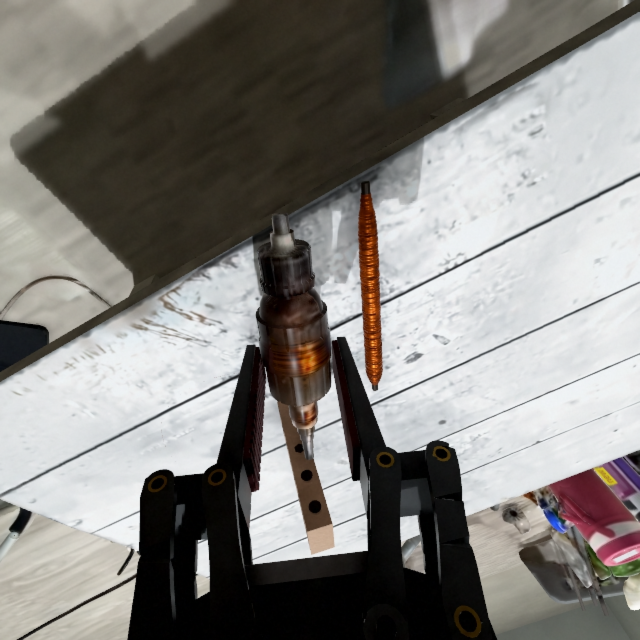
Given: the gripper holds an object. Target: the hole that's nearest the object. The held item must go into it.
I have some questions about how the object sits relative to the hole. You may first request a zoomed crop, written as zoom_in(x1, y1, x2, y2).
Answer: zoom_in(250, 410, 350, 510)
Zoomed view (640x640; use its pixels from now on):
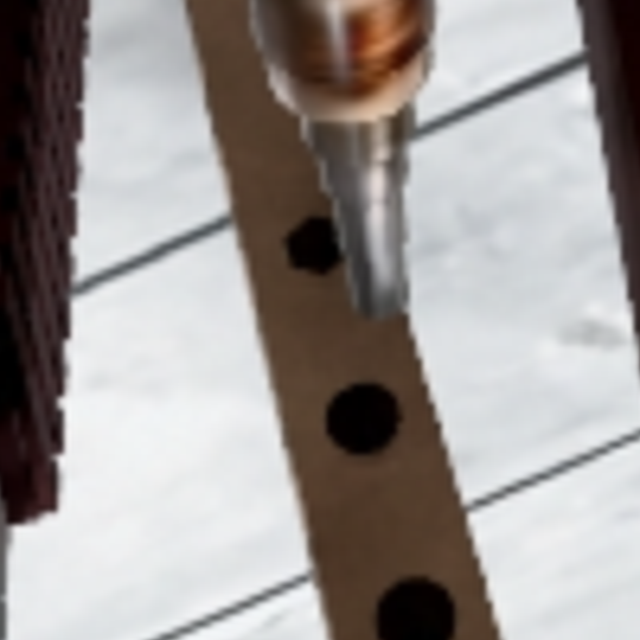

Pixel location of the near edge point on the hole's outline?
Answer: [368, 454]

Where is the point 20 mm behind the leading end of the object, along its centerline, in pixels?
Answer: [363, 156]

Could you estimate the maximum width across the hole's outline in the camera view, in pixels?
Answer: 77

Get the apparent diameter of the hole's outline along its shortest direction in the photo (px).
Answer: 71

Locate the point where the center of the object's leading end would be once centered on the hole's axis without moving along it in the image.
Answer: [350, 336]

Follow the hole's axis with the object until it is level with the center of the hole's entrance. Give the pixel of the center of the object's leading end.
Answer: [392, 380]

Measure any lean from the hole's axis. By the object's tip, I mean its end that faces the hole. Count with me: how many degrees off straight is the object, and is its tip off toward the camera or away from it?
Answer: 6 degrees, toward the camera.

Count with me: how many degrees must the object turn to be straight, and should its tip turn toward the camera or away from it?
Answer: 6 degrees, away from the camera.

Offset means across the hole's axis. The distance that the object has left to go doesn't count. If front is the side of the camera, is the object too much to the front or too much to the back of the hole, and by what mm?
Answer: Too much to the back, 3 mm.
